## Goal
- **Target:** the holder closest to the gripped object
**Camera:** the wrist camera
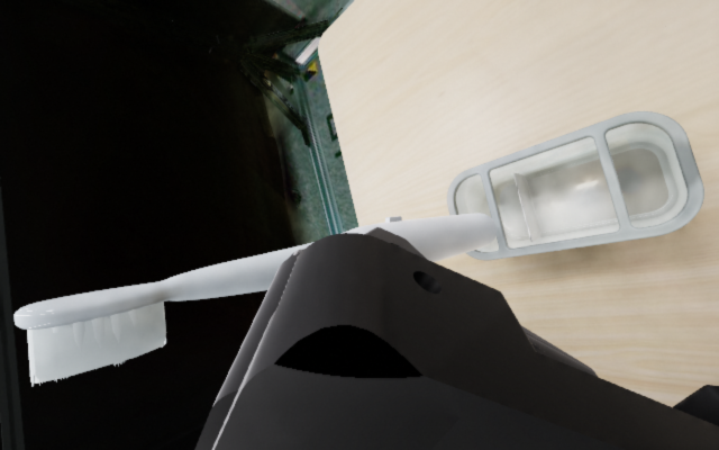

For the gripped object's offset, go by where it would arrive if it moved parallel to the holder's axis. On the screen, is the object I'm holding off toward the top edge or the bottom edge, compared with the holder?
bottom

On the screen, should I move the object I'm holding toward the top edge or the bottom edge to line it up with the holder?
top

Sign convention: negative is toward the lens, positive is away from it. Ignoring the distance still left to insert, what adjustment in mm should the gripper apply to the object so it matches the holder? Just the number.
16

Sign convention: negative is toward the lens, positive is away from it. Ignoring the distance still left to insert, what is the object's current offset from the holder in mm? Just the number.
-16
